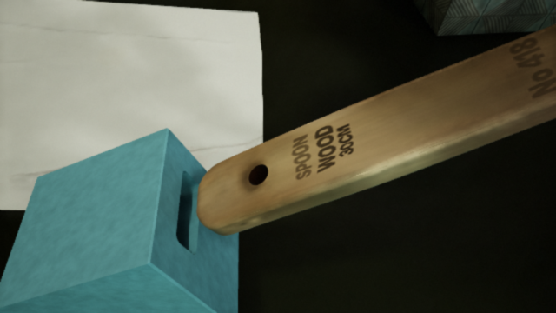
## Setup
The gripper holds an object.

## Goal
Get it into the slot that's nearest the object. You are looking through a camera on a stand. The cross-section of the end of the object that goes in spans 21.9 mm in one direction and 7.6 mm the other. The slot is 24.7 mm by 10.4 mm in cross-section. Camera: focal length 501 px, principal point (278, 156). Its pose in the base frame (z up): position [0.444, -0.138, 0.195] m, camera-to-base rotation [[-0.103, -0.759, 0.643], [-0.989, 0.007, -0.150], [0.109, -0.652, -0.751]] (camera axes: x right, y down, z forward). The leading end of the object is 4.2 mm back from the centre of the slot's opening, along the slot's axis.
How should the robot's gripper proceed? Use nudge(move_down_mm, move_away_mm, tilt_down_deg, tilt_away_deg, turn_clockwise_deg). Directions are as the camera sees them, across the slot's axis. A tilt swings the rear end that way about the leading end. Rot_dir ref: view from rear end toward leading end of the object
nudge(0.1, -0.5, 3, 8, 4)

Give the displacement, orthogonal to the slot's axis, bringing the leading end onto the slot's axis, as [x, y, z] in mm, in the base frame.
[-0.4, 0.2, 0.2]

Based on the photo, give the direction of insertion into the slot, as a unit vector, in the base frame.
[0.04, 0.86, -0.51]

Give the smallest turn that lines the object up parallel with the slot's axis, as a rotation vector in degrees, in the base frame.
[8, 1, 2]

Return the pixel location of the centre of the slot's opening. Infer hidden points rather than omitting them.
(189, 211)

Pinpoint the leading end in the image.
(202, 206)

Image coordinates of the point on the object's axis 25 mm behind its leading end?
(276, 177)

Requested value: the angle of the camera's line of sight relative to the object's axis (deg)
56

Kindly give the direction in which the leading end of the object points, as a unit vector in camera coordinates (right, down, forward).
[-0.85, 0.35, 0.40]

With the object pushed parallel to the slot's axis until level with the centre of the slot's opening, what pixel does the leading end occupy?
(190, 210)
